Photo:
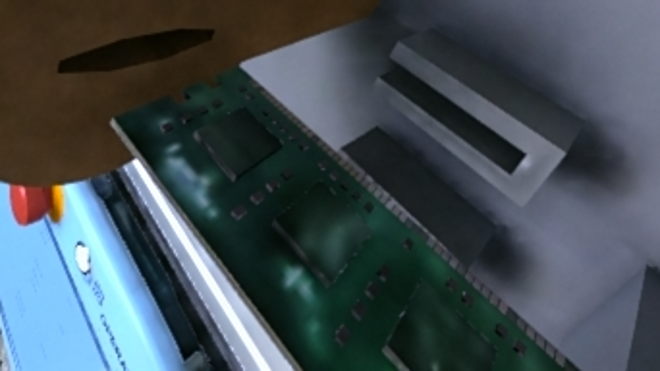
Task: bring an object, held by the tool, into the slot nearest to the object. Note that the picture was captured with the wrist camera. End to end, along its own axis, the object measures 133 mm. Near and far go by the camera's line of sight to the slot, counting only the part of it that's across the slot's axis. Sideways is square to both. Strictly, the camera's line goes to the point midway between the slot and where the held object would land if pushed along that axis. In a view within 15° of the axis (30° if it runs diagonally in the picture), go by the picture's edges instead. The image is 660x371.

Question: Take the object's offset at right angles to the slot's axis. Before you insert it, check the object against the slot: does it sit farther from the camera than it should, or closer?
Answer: Farther
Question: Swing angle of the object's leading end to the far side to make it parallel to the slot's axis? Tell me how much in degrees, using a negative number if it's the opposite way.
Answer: 4
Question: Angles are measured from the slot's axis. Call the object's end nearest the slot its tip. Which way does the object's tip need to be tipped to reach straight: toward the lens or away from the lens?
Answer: Away from the lens, by 4°.
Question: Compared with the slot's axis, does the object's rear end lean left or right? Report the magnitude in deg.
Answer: 3° right
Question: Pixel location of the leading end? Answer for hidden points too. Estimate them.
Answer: (183, 90)
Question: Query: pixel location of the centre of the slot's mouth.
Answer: (146, 49)
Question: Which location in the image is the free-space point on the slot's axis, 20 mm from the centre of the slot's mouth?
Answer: (218, 135)
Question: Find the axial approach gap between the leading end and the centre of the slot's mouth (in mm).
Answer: 9
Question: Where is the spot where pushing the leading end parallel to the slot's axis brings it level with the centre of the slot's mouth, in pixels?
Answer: (154, 56)
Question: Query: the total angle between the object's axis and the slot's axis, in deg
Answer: 5
